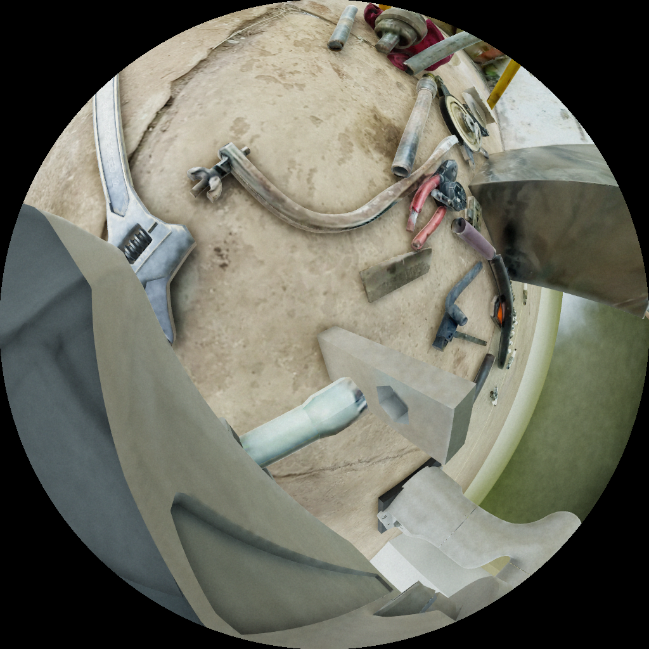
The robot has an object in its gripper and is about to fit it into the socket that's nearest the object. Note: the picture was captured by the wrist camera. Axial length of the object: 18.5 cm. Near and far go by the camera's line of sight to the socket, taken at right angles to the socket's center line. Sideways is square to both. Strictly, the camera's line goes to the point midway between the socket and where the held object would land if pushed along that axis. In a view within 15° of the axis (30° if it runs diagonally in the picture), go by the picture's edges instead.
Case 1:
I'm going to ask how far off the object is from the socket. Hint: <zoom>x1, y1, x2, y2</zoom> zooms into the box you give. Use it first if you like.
<zoom>200, 240, 480, 520</zoom>
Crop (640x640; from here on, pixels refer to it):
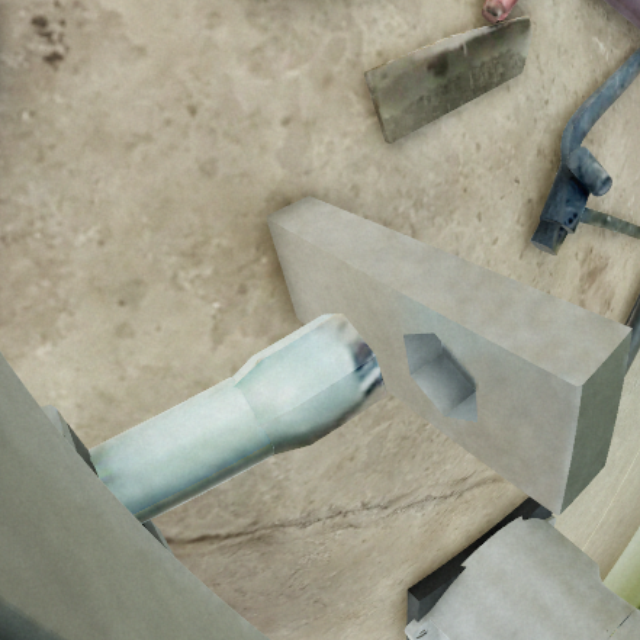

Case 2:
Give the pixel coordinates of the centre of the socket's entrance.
[439, 377]

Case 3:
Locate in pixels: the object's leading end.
[356, 352]

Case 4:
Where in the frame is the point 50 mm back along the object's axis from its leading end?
[179, 453]

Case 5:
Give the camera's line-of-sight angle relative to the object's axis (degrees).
74°

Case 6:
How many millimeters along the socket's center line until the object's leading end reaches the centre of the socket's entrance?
15.7 mm

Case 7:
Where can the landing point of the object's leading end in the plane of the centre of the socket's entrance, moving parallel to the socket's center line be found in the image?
[404, 322]

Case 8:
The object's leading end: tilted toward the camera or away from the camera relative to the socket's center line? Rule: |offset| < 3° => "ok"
toward

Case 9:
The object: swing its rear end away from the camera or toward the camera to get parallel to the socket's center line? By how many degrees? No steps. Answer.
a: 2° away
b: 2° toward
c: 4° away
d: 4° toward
d

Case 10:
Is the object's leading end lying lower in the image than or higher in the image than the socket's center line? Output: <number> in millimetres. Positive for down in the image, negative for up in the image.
-17.6

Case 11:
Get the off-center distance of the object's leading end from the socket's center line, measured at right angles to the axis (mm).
17.7 mm
